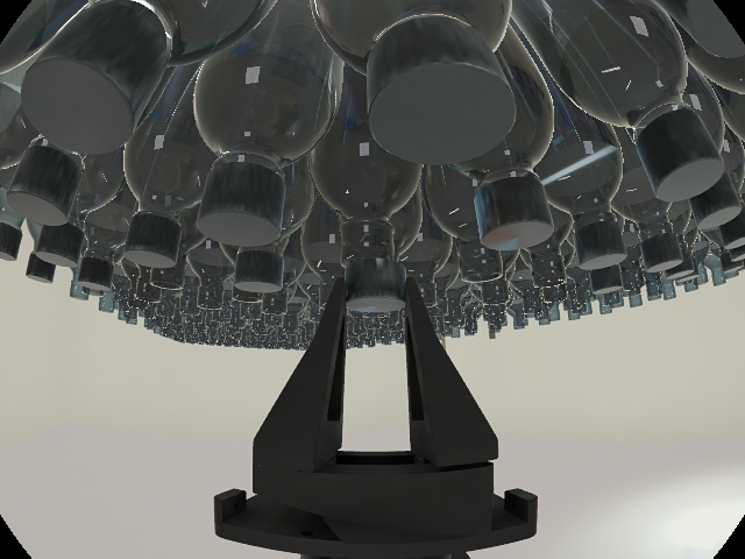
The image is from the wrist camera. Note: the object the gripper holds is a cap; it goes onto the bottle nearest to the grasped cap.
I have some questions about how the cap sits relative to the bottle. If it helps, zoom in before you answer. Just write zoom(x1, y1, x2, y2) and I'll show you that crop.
zoom(310, 210, 430, 330)
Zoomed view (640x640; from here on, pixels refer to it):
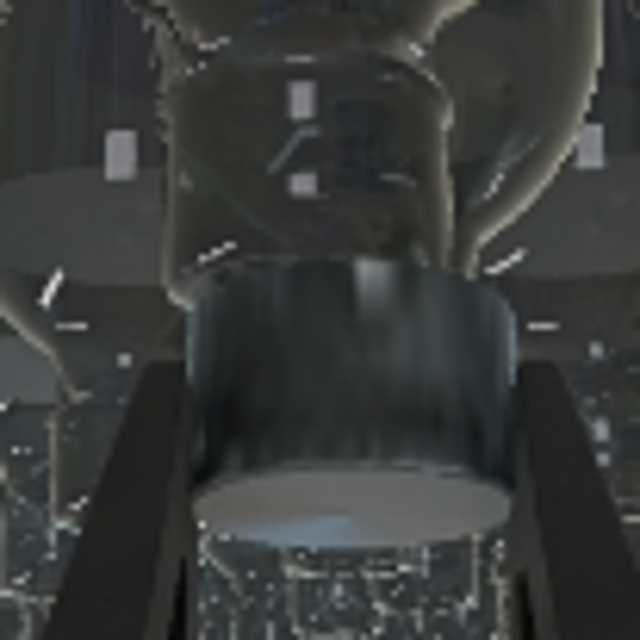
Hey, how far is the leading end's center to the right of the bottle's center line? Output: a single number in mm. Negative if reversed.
3.7
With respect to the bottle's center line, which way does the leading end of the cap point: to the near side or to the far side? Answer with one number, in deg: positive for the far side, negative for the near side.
4
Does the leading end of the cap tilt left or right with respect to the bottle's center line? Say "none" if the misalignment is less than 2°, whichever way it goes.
none
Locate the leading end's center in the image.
[351, 322]
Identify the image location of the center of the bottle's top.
[307, 292]
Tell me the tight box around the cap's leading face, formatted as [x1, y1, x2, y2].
[191, 259, 510, 375]
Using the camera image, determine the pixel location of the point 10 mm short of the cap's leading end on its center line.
[352, 433]
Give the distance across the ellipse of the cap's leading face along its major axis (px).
319
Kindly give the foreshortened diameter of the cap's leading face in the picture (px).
115
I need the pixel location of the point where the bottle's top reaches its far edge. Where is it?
[310, 332]
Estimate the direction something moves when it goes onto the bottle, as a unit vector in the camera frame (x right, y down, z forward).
[-0.02, -0.97, 0.25]
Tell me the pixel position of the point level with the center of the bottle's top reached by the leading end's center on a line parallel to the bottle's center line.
[350, 296]
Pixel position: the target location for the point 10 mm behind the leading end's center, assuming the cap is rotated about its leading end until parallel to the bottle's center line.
[354, 435]
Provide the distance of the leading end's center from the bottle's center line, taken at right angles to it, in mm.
4.0
